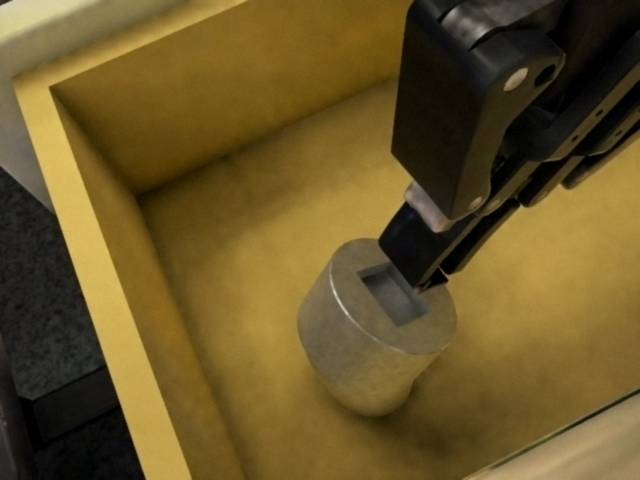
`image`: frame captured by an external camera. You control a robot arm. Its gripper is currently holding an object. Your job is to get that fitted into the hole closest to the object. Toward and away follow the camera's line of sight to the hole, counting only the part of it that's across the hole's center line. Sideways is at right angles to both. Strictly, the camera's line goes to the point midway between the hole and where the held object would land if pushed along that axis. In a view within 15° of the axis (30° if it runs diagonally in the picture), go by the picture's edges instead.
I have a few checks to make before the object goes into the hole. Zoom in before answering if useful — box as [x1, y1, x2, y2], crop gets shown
[300, 220, 470, 390]
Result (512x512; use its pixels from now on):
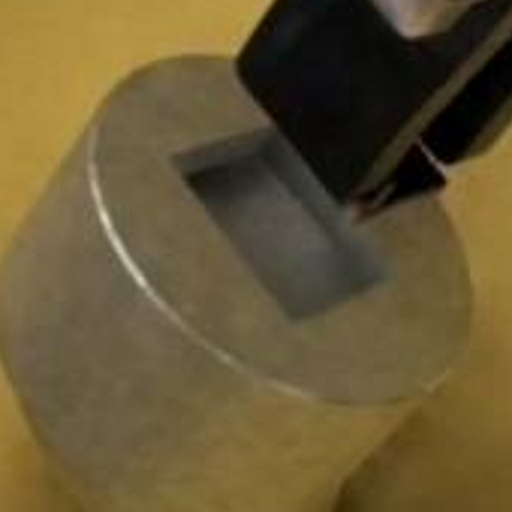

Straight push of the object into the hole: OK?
Yes. It's lined up and straight, so push it straight in.

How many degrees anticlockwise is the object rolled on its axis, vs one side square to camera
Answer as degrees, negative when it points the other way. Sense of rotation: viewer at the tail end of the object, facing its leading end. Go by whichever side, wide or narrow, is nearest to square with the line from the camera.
-23

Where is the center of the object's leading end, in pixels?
[348, 144]

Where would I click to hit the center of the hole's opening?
[288, 216]

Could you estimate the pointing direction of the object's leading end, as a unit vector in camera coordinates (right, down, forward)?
[-0.39, 0.66, 0.64]

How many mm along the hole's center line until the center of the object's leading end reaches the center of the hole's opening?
14.1 mm

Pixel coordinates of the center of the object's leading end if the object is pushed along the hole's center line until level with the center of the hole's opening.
[290, 213]
